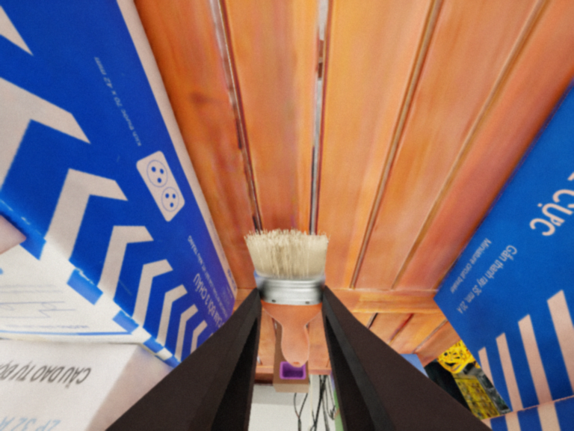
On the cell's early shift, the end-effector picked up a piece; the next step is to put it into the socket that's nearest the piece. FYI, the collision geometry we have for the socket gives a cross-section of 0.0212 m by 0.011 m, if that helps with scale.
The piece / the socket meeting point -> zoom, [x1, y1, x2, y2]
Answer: [260, 310, 360, 410]
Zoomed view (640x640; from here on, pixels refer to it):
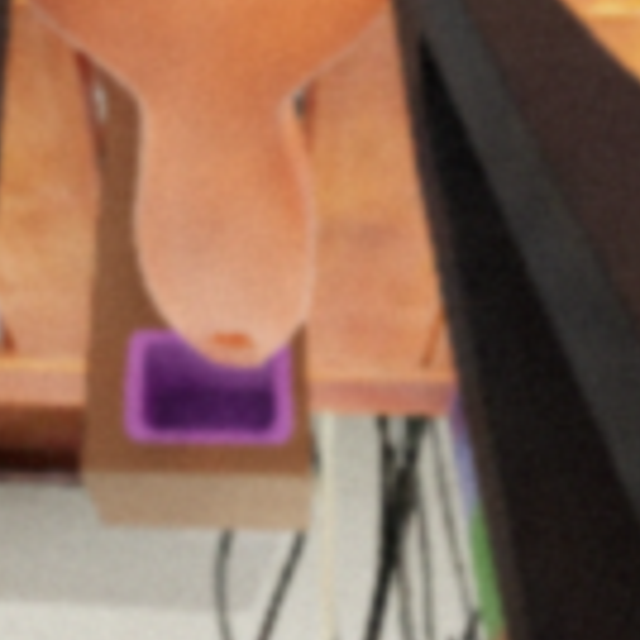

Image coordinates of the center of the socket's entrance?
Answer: (208, 385)

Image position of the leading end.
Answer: (236, 337)

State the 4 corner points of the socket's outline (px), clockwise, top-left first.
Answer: (144, 341), (273, 343), (276, 432), (140, 429)

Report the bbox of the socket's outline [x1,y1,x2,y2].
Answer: [140, 341, 276, 432]

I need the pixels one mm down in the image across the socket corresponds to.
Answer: 8.1

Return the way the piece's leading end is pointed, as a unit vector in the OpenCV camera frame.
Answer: [0.06, 0.81, 0.58]

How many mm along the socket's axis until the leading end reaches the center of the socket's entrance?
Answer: Can't tell exactly when looking along the axis: probably 13 to 38 mm. A look from the side would settle it.

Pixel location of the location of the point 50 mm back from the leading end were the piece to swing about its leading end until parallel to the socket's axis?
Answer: (224, 204)

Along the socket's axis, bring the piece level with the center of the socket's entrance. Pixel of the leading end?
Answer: (240, 383)
